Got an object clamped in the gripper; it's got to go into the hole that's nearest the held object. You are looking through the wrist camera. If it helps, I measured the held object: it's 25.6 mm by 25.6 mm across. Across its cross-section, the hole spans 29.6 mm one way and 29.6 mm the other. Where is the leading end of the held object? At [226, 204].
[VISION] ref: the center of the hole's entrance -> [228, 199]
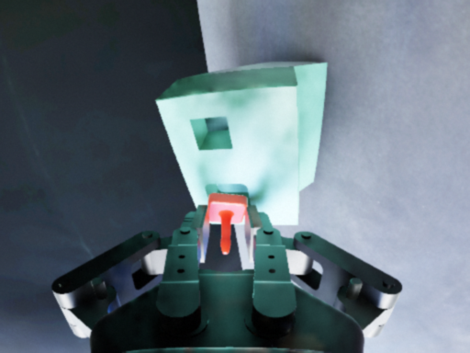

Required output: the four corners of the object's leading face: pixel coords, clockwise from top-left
[208, 191], [248, 194], [241, 215], [206, 212]
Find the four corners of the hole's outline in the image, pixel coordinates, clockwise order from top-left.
[203, 184], [246, 183], [252, 213], [213, 212]
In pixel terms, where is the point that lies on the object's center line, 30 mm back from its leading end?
[225, 244]
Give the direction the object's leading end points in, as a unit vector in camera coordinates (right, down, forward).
[0.00, -0.75, 0.66]
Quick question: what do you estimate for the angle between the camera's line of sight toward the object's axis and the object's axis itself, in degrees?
56°
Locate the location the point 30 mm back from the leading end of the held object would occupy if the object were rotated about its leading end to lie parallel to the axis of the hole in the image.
[217, 240]
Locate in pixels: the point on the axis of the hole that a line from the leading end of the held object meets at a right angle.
[227, 204]
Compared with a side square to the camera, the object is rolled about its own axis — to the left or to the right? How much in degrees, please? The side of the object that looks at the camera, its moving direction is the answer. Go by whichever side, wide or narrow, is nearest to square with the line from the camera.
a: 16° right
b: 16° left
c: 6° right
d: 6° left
c
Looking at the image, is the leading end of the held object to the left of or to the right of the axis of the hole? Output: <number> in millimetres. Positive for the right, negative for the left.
-0.7
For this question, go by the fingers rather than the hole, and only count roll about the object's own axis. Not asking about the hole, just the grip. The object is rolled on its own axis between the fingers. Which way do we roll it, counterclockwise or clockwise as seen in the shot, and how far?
Counterclockwise, 7°
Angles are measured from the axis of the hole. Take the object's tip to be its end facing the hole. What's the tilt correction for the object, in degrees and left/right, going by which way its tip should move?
11° right
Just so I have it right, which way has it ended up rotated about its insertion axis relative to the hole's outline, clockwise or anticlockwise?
Clockwise
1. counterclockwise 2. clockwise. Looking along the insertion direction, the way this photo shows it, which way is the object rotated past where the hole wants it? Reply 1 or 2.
2
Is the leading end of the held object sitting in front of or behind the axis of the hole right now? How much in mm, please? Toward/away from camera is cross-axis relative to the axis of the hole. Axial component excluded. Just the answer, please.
Behind, 0.3 mm
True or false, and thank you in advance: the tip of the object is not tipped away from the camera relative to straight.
True
